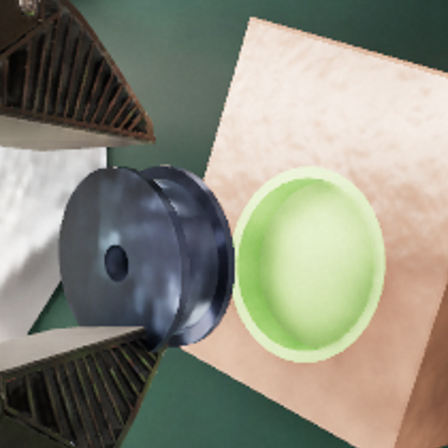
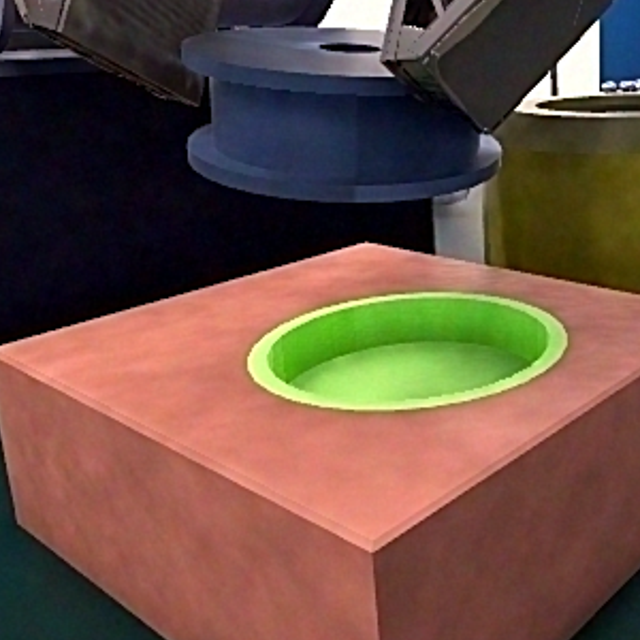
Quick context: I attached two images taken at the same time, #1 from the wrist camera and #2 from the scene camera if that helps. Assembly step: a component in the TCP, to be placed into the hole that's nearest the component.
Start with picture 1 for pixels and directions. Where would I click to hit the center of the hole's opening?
[303, 264]
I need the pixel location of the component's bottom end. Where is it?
[171, 256]
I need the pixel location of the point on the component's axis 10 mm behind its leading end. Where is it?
[133, 261]
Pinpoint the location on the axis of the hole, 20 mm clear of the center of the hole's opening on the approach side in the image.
[247, 262]
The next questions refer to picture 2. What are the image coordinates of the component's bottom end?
[350, 154]
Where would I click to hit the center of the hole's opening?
[411, 340]
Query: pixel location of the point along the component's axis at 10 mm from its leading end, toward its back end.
[350, 80]
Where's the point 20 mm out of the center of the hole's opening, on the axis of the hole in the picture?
[403, 215]
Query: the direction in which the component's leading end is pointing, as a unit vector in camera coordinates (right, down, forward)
[-0.07, 0.94, 0.34]
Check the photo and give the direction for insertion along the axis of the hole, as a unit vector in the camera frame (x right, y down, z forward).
[0.03, 0.97, 0.24]
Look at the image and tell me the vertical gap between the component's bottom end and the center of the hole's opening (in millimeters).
31
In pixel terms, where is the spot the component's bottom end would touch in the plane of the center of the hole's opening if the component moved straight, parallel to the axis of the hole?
[366, 370]
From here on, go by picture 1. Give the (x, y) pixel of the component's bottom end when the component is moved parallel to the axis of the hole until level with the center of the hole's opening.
[265, 259]
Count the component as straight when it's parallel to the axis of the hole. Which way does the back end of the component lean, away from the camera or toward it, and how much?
Away from the camera, 4 degrees.
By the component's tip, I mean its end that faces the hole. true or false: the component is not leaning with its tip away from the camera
true
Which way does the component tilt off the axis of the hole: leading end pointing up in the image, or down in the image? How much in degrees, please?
8 degrees up
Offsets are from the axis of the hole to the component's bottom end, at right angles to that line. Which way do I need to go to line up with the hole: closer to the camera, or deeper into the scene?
Closer to the camera.
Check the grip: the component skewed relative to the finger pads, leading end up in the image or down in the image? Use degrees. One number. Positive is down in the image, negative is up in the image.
-2
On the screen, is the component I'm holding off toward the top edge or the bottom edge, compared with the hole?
top
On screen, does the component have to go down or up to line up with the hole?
Down
